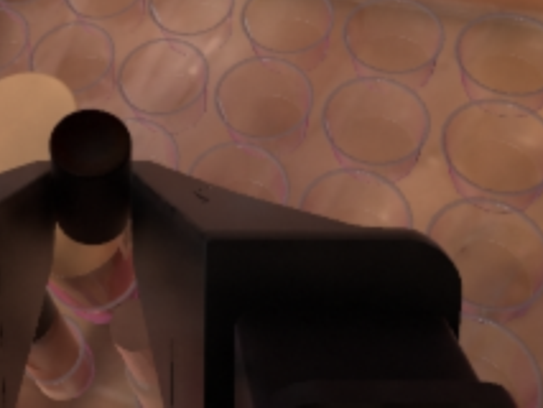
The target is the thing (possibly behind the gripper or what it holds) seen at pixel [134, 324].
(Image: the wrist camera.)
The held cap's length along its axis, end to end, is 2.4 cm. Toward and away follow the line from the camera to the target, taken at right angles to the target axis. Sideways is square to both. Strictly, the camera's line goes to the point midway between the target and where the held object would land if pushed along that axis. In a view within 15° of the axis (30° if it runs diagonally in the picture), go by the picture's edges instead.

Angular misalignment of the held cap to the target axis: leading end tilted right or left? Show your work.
Leading end at (93, 212)
20 mm back along its center line: (90, 151)
If it were straight, that would be at (67, 159)
The difference has a component of 23.9 px right
At about 5.62 px/mm, that's 23.9 / 5.62 = 4.3 mm
Its back end leans asin(4.3 / 20) = 12° that way, so its leading end points left
Answer: left

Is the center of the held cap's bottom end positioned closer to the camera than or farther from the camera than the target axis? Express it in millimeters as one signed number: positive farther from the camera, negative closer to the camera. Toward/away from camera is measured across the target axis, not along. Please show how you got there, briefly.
Leading end at (93, 212), target at (134, 324)
Gap along the axis ≈ 34.7 mm
Pushed straight on, it lands at (129, 287)
Its miss has a component of 35.5 px farther from the camera
Scale that way ≈ 4.55 px/mm
Offset = 35.5 / 4.55 = 7.8 mm
Answer: 7.8
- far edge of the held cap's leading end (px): (78, 181)
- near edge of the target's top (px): (146, 348)
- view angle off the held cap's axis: 31°
